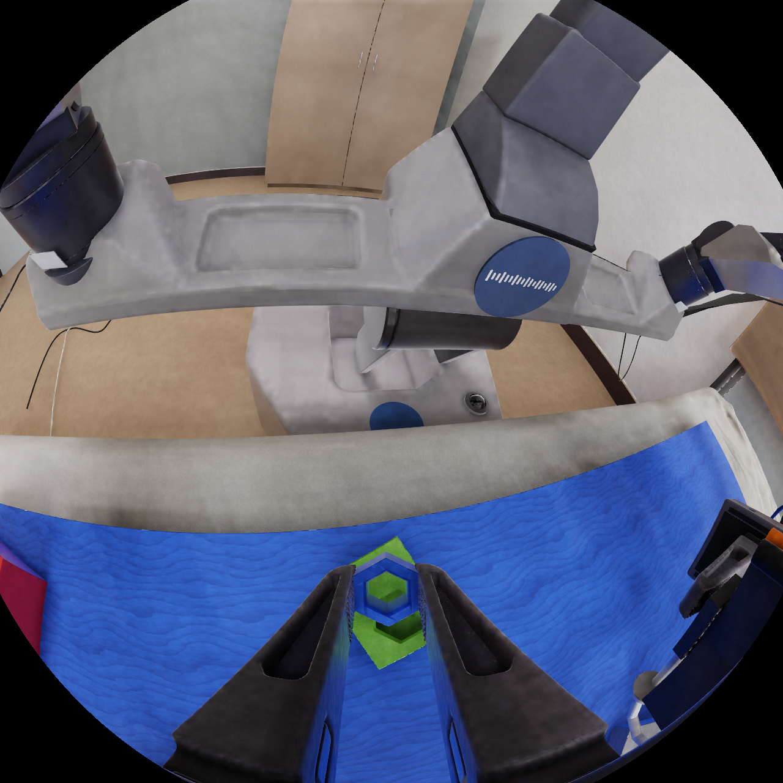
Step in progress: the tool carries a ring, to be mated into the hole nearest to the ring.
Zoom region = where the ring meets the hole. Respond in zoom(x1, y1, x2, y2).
zoom(280, 480, 520, 720)
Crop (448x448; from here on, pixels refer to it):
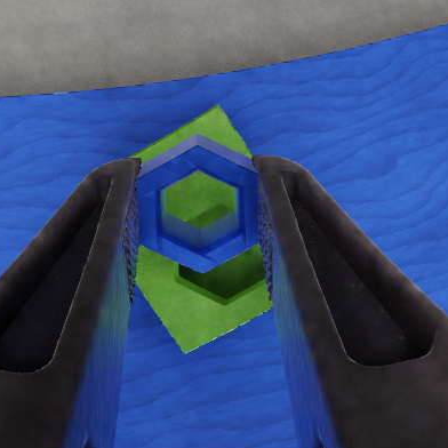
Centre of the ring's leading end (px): (199, 192)
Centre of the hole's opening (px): (222, 255)
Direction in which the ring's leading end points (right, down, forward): [-0.02, 0.35, 0.94]
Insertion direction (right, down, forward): [0.10, 0.56, 0.82]
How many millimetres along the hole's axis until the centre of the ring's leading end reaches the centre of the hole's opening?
Unclear when looking along the axis: probably 16 to 30 mm. A side view would settle it.
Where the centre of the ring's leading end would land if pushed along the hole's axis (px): (213, 188)
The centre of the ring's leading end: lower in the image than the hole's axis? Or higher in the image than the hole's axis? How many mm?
16.1 mm higher
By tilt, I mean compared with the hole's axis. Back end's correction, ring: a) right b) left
b
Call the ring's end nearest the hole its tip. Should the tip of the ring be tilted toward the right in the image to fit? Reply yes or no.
yes
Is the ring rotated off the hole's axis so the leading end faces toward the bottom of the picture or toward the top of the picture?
Up
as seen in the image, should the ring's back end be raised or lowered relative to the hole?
it should be raised.
